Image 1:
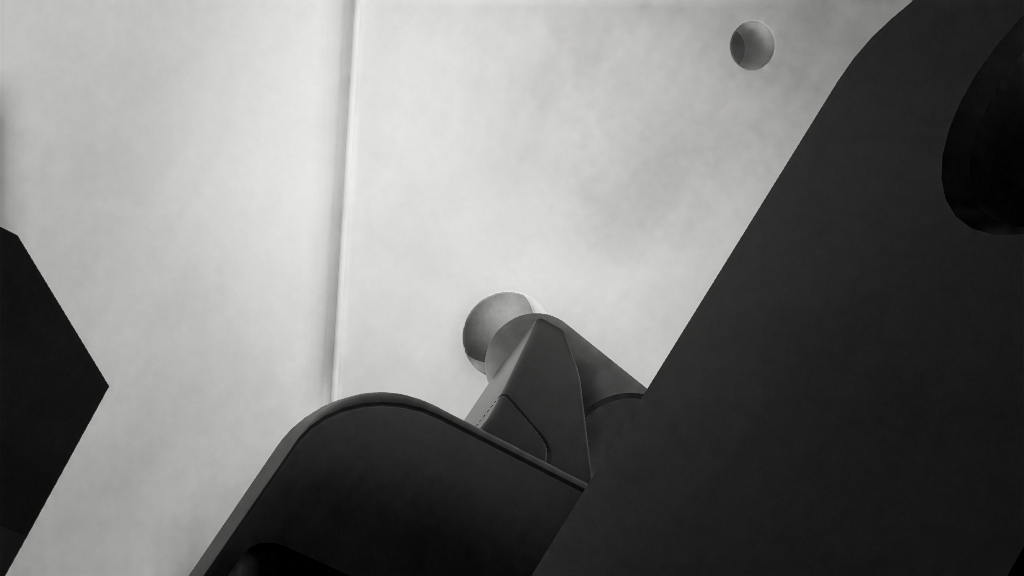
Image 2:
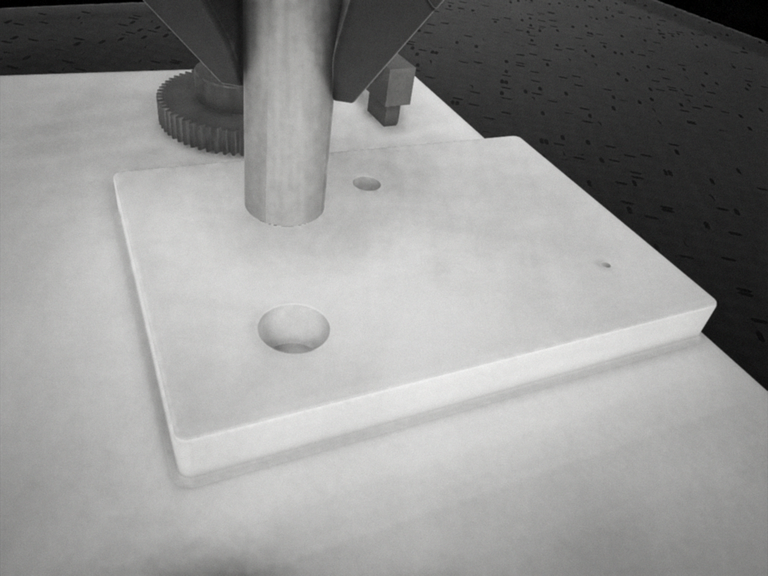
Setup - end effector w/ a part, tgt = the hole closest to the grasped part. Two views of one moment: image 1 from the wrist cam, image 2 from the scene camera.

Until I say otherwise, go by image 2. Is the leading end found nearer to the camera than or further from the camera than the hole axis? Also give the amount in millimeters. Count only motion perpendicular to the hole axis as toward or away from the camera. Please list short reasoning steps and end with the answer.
Image 2: leading end at [284, 205], hole at [294, 327]
Image 1: leading end at [533, 361], hole at [506, 335]
Let g be the gap along the axis, d the offset away from image 2's camera, and s the offset to the right in image 2
s ≈ -3.2 mm
In image 2 it looks 24.8 mm out along the axis: 0.73 g + 0.69 d + 0.01 s = 24.8
In image 1 it looks 0.1 mm across the axis (down is positive): -0.93 d - 0.36 s = 0.1
Solving: g = 32.9 mm, d = 1.1 mm
Answer: 1.1 mm further
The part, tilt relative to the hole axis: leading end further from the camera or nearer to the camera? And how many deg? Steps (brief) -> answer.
Leading end at [284, 205]
30 mm back along its center line: [290, 60]
If it were straight, that would be at [289, 59]
The difference has a component of 1.1 px nearer to the camera
At about 2.09 px/mm, that's 1.1 / 2.09 = 0.5 mm
Its rear end leans asin(0.5 / 30) = 1° that way, so its leading end points further from the camera
Answer: 1° further
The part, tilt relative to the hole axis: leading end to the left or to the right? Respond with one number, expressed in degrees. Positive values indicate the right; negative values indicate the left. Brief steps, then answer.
Leading end at [284, 205]
30 mm back along its center line: [290, 60]
If it were straight, that would be at [289, 59]
The difference has a component of 1.1 px to the right
At about 5.82 px/mm, that's 1.1 / 5.82 = 0.2 mm
Its rear end leans asin(0.2 / 30) = 0° that way
Answer: 0
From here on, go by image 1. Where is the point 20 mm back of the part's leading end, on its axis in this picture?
[564, 394]
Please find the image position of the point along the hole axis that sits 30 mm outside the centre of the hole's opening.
[543, 371]
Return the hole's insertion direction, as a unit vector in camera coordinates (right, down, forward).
[-0.21, -0.15, 0.97]
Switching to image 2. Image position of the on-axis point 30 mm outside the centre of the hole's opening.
[299, 221]
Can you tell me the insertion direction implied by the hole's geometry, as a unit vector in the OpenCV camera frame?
[-0.13, 0.77, 0.63]
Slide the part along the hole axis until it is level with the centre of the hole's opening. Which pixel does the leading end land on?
[280, 323]
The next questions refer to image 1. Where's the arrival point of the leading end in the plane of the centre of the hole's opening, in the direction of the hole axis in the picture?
[494, 323]
